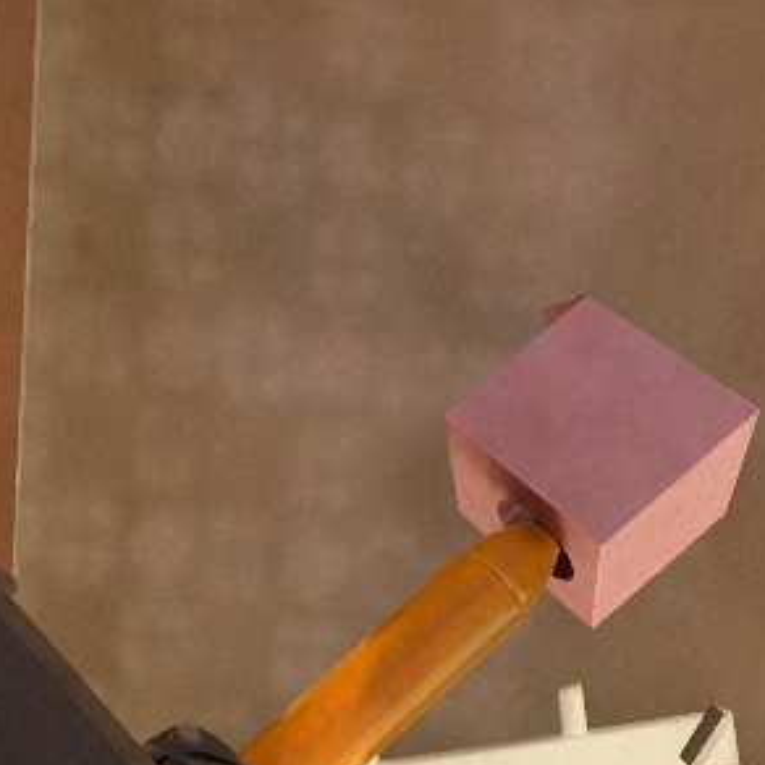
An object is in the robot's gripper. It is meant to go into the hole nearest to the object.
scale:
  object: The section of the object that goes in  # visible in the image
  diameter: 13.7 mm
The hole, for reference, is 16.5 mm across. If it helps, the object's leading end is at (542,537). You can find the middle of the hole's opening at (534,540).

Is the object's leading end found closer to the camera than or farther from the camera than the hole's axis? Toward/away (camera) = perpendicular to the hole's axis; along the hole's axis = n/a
Closer

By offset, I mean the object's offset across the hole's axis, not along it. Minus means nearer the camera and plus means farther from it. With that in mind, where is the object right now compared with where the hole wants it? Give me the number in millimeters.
-8 mm

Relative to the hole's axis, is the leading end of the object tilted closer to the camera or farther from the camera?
Farther

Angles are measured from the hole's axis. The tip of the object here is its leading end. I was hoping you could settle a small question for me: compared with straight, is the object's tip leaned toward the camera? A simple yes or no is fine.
No

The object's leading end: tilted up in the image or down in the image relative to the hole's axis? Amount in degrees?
Up, 2 degrees

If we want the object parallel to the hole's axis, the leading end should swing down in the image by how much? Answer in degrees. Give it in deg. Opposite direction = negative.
+2

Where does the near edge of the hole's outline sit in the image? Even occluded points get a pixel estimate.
(547,529)

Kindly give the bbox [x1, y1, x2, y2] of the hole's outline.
[497, 500, 573, 580]

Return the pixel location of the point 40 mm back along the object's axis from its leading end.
(349,715)

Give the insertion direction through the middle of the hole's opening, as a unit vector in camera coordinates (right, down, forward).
[0.77, -0.63, 0.09]

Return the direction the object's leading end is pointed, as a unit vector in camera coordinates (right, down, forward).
[0.75, -0.65, 0.14]

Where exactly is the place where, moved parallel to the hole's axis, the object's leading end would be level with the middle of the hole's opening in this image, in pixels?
(549,531)

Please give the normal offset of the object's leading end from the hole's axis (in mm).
8 mm
